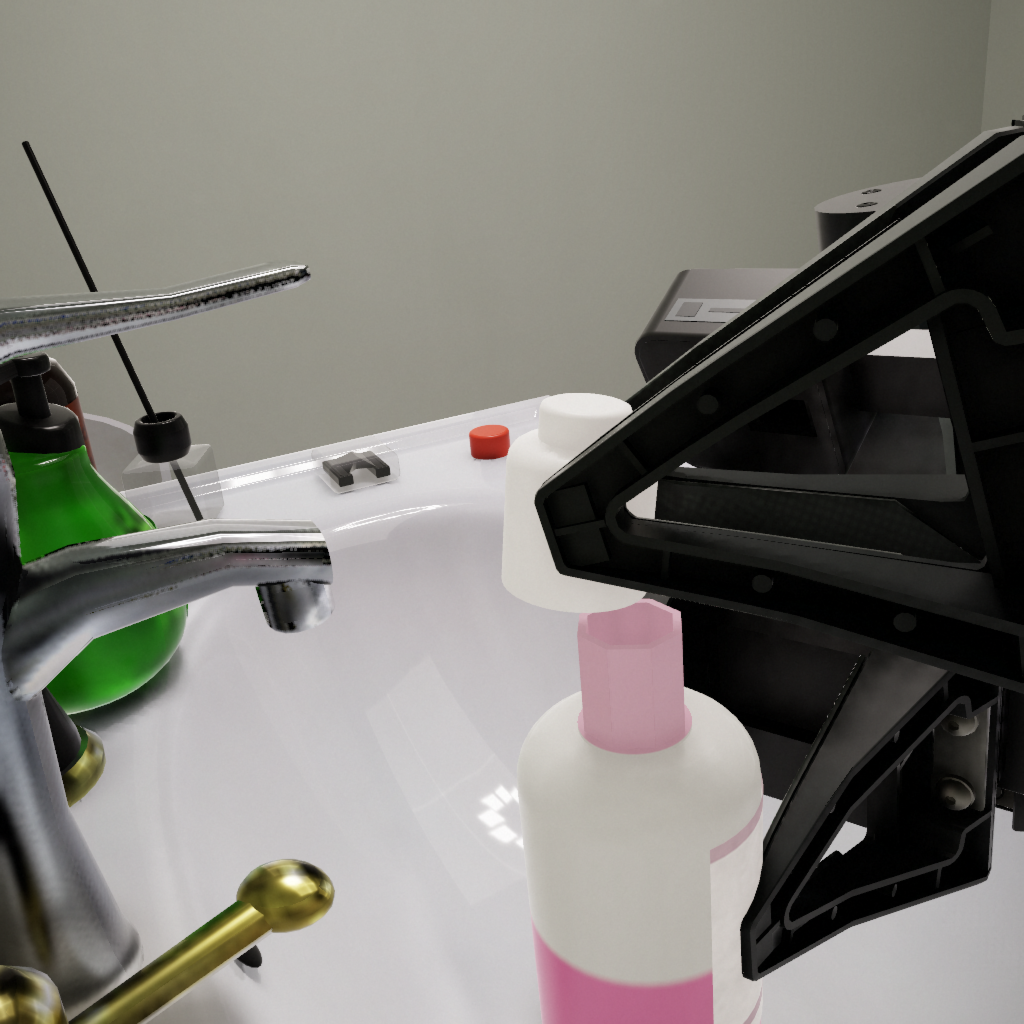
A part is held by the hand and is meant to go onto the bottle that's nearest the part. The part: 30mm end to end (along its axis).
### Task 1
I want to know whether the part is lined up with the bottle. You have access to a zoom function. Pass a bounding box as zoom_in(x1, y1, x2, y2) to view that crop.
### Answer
zoom_in(370, 350, 790, 770)
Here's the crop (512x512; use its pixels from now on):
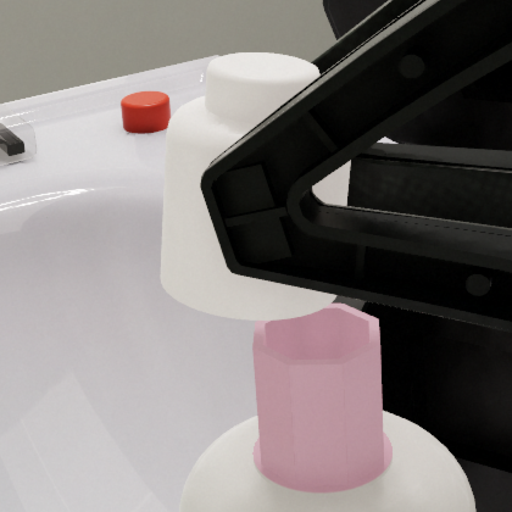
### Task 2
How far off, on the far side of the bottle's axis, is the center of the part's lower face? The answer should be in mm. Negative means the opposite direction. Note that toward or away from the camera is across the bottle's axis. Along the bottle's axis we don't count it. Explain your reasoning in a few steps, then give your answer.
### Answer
Leading end at [249, 280], bottle at [317, 332]
Gap along the axis ≈ 10.7 mm
Pushed straight on, it lands at [254, 351]
Its miss has a component of 15.4 px towards the camera
Scale that way ≈ 3.62 px/mm
Offset = 15.4 / 3.62 = 4.3 mm
Final answer: -4.3
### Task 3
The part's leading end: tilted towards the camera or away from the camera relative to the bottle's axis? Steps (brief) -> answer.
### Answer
Leading end at [249, 280]
20 mm back along its center line: [259, 137]
If it were straight, that would be at [239, 139]
The difference has a component of 2.5 px away from the camera
At about 2.78 px/mm, that's 2.5 / 2.78 = 0.9 mm
Its top leans asin(0.9 / 20) = 3° that way, so its leading end points towards the camera
Final answer: Towards
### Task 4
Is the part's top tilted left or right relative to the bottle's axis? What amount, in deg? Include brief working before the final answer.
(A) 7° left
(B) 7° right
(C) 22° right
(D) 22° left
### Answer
Leading end at [249, 280]
20 mm back along its center line: [259, 137]
If it were straight, that would be at [239, 139]
The difference has a component of 19.6 px right
At about 7.9 px/mm, that's 19.6 / 7.9 = 2.5 mm
Its top leans asin(2.5 / 20) = 7° that way, so its leading end points left
Final answer: B
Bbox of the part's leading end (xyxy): [161, 246, 338, 320]
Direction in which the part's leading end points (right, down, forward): [-0.04, 0.93, 0.35]
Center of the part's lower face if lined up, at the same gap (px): [313, 263]
